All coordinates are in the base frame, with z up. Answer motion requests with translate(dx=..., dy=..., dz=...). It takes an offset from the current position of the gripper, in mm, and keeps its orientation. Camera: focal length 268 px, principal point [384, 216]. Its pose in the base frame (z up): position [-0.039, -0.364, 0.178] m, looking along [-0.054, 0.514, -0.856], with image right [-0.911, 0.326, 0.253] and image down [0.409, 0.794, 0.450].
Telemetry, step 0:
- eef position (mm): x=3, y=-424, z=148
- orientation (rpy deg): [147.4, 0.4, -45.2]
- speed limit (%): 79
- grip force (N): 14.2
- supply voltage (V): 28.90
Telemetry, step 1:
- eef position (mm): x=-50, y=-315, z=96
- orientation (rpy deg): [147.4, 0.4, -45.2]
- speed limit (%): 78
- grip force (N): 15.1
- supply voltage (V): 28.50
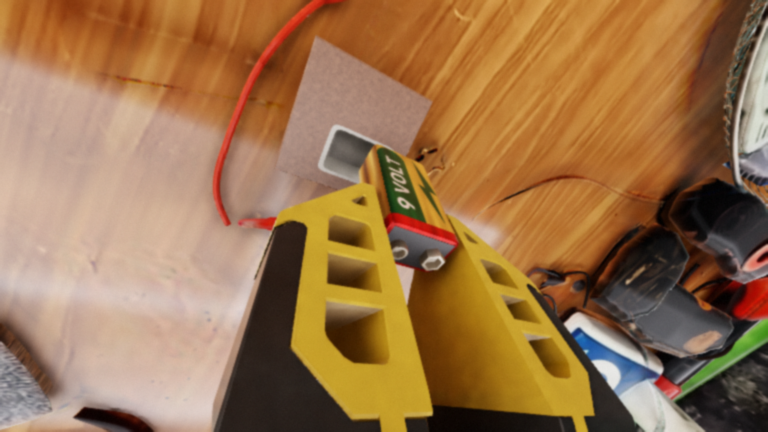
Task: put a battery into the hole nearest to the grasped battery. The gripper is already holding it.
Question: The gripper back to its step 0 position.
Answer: translate(dx=53, dy=-109, dz=52)
